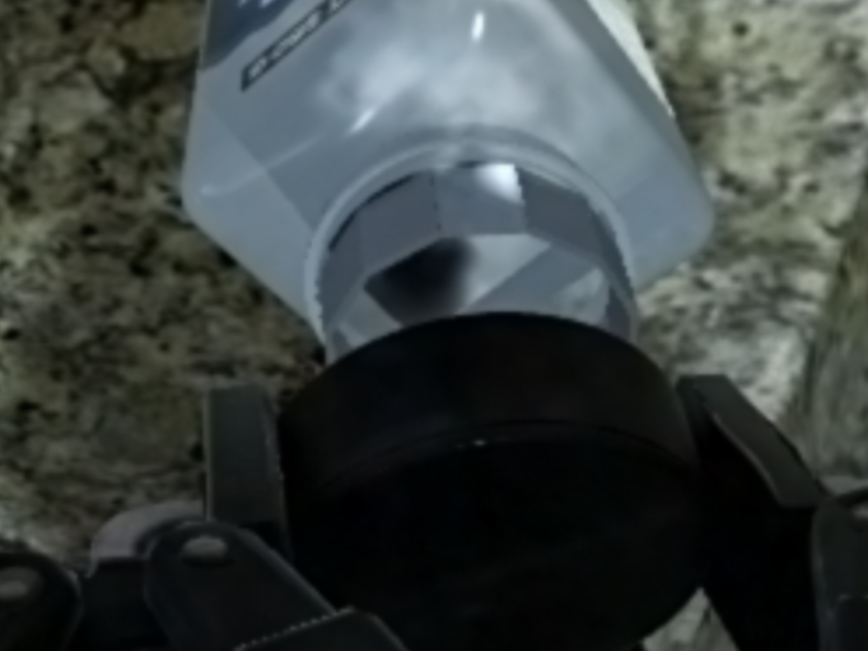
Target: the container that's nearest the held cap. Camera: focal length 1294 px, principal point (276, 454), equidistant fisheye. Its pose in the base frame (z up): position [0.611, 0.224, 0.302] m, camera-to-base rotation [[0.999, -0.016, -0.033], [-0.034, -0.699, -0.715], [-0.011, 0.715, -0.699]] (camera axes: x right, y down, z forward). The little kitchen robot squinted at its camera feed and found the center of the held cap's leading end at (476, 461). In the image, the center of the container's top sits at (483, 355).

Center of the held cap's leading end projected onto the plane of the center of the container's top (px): (453, 295)
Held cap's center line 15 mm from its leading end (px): (492, 559)
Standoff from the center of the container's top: 34 mm
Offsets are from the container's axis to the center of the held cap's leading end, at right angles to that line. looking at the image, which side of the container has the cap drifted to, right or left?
left
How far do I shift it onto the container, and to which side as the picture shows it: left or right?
3 mm to the right
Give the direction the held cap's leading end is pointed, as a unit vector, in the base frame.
[-0.05, 0.10, -0.99]
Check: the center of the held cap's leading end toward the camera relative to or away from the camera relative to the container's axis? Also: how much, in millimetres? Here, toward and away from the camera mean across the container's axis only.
Toward, 13 mm
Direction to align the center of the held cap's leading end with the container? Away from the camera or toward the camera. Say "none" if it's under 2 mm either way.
Away
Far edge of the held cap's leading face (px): (493, 576)
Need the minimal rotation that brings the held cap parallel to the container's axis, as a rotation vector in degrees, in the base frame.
[-6, -3, 0]
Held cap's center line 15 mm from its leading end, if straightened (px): (488, 551)
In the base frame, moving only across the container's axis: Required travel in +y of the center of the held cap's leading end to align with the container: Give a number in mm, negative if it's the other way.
-12
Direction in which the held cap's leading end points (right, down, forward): [-0.04, -0.78, 0.62]
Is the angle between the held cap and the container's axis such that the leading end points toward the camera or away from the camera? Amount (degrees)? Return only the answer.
Toward, 6°
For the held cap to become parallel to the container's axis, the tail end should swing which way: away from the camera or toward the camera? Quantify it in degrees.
Toward, 6°
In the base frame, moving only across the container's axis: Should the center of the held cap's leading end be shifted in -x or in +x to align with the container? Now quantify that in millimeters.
+x, 5 mm
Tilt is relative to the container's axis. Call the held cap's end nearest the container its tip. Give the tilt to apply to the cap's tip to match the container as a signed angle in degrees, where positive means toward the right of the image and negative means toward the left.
+2°
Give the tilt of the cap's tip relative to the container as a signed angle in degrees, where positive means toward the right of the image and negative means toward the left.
-2°
